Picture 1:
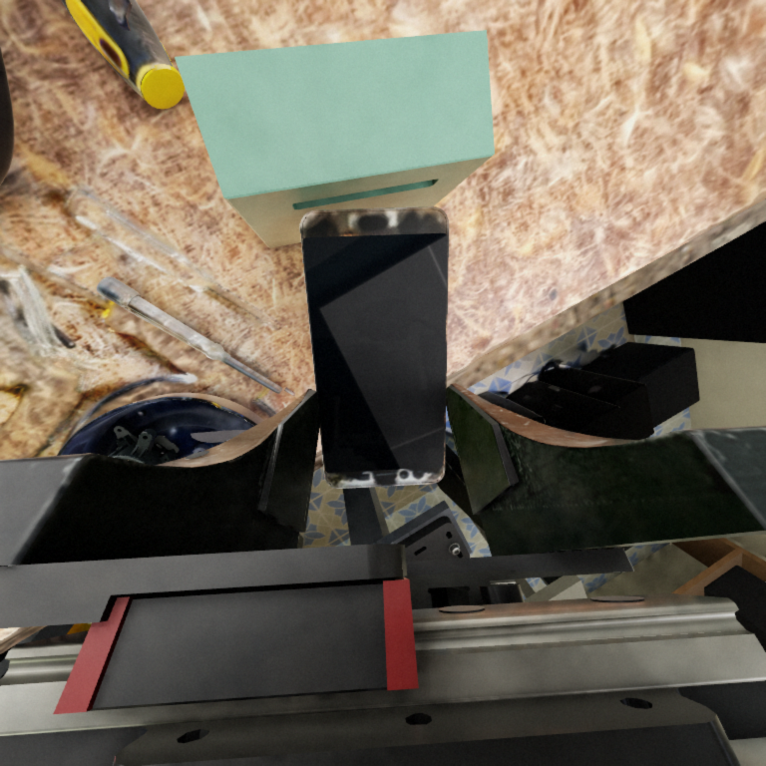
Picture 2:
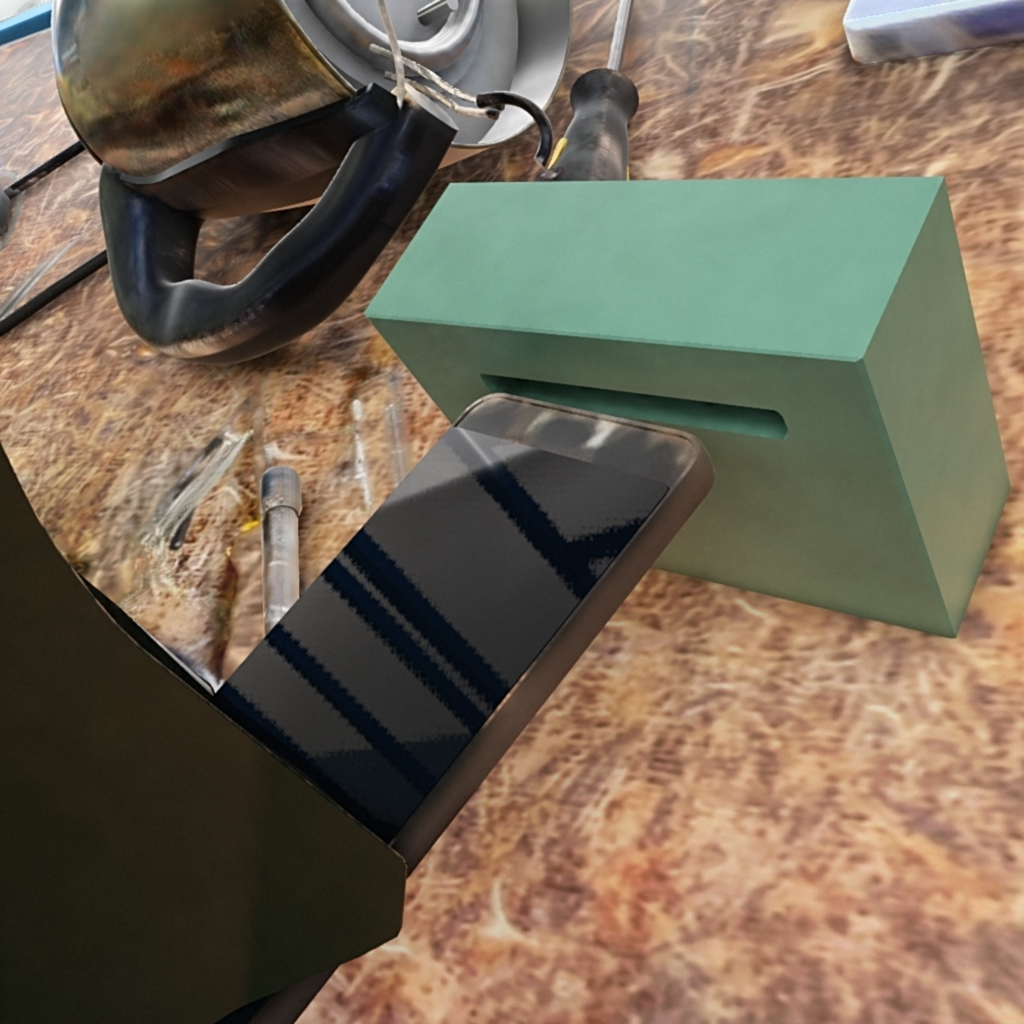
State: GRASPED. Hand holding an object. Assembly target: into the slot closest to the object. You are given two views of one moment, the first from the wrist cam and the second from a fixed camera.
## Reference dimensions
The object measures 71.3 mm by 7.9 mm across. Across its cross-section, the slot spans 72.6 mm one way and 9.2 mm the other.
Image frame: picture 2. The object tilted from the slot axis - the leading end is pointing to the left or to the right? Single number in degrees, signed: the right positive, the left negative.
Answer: 11
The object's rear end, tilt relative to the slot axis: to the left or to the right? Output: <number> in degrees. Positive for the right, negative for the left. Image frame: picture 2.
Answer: -11
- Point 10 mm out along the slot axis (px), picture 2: (601, 443)
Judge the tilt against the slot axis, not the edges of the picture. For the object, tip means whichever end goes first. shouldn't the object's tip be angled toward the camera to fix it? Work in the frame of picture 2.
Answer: no
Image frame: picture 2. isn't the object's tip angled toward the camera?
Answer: yes
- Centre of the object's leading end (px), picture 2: (595, 421)
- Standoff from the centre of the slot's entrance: 8.6 mm
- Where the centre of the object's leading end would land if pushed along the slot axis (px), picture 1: (370, 189)
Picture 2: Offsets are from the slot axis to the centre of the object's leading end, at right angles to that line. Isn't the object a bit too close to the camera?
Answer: Yes
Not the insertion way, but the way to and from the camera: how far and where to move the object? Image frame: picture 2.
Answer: 4.6 mm farther from the camera
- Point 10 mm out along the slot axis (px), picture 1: (371, 217)
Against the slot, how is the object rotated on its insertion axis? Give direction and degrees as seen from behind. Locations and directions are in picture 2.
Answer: Anticlockwise 11°
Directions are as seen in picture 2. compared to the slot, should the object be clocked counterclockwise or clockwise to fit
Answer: clockwise
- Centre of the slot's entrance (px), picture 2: (622, 404)
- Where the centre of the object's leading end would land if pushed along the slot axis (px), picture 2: (613, 387)
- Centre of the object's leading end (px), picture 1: (374, 210)
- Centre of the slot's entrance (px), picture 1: (367, 194)
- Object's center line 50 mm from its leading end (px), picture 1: (378, 317)
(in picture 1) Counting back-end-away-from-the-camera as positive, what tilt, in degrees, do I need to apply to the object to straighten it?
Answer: 6 degrees
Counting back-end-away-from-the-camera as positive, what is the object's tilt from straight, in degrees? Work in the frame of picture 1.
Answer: -6 degrees
